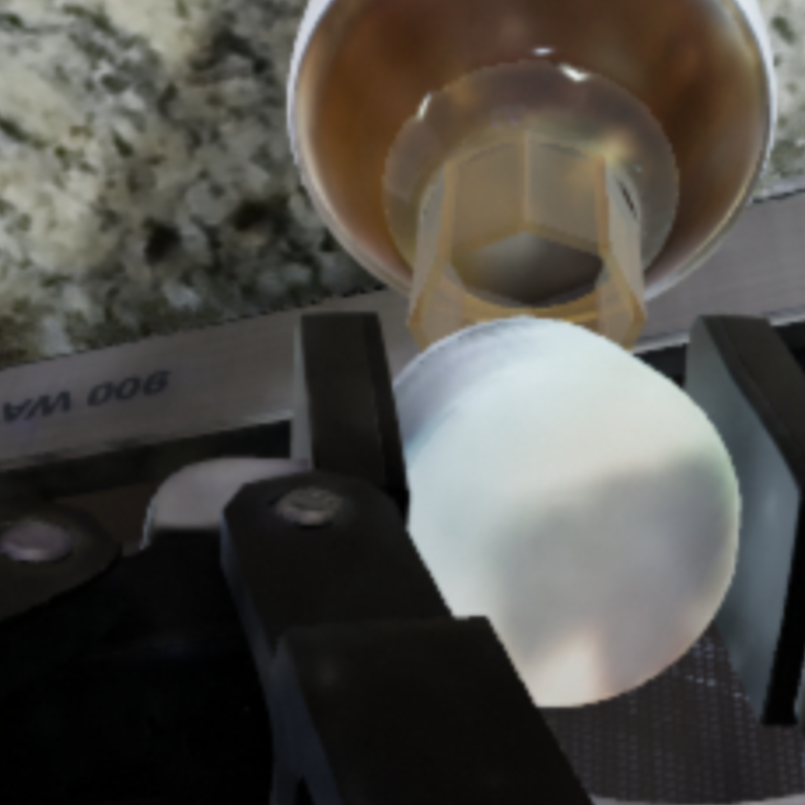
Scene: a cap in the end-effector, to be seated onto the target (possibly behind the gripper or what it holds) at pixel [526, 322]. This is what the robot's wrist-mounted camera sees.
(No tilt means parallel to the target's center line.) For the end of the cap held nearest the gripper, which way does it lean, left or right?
right

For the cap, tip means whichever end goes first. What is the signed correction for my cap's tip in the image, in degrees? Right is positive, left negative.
9°

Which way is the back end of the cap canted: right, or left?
It's canted right.

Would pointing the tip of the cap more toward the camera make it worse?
No

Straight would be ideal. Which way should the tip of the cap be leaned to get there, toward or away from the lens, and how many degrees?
Toward the lens, 22°

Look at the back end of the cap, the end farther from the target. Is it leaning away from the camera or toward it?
Toward it
